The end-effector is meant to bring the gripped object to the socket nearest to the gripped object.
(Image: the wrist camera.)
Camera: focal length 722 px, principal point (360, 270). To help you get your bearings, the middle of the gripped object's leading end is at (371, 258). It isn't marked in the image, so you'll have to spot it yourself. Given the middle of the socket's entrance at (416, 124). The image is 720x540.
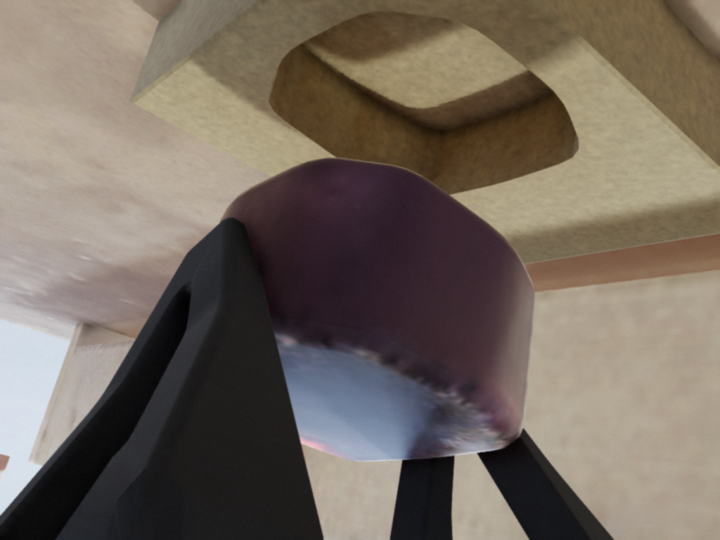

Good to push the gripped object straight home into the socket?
No. Swing the gripped object's tail end 10° to the far side, pivoting on its leading end. Shift the gripped object 3 mm right and 4 mm to the near side. Then push it straight in.
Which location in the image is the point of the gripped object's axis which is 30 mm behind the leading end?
(342, 386)
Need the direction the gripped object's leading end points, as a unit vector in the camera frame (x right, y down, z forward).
[0.20, -0.85, 0.48]
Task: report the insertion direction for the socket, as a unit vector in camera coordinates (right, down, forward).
[0.21, -0.92, 0.32]
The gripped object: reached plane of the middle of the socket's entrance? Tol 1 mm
no
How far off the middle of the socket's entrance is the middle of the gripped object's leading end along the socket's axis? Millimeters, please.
32 mm
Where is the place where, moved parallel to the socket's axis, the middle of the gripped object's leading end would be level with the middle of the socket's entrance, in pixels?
(400, 130)
